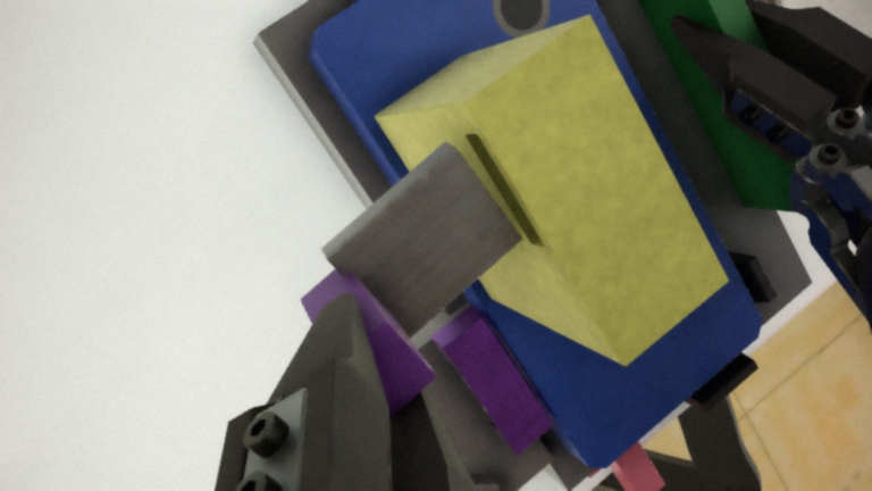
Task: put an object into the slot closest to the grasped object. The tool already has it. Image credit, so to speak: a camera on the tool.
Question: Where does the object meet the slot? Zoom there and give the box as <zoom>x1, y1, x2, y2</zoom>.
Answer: <zoom>240, 0, 600, 360</zoom>
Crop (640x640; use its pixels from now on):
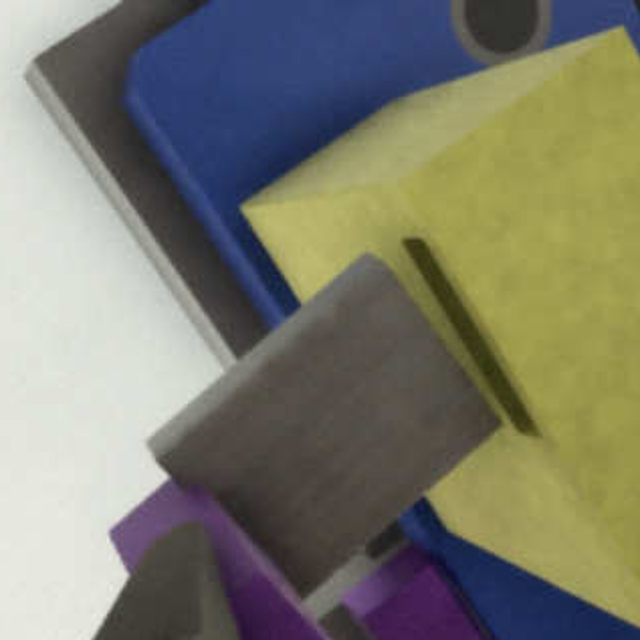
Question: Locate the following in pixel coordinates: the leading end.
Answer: (438, 339)
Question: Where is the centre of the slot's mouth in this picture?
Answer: (472, 339)
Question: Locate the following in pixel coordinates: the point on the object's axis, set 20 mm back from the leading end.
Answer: (310, 450)
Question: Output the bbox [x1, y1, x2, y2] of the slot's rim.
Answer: [399, 237, 544, 440]
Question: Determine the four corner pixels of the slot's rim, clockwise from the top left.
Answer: (399, 238), (422, 237), (544, 440), (518, 432)
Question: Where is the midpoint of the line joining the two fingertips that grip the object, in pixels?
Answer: (224, 576)
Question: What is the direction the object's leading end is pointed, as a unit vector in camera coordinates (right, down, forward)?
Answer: [0.75, -0.66, 0.06]
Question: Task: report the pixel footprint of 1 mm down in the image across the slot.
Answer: 8.4
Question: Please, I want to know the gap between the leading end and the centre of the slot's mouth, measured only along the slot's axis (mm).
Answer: 3
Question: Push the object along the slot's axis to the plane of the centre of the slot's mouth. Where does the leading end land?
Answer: (460, 322)
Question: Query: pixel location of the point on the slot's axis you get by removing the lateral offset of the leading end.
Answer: (450, 356)
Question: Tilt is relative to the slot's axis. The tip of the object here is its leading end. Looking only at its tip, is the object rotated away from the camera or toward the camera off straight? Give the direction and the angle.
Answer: Toward the camera, 7°
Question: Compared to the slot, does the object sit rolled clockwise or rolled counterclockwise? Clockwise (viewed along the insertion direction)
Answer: clockwise
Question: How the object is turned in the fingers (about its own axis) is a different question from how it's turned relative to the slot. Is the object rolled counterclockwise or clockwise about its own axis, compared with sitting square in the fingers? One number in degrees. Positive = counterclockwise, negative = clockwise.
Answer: +1
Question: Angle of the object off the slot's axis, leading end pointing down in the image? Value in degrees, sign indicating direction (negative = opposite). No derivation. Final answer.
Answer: -5
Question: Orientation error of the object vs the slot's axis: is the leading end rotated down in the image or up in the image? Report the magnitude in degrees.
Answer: 5° up
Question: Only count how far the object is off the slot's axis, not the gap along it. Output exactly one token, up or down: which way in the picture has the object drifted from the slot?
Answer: up
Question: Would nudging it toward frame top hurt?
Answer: Yes
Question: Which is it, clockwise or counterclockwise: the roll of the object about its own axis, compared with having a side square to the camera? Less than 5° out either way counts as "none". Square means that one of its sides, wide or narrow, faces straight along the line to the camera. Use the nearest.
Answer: clockwise
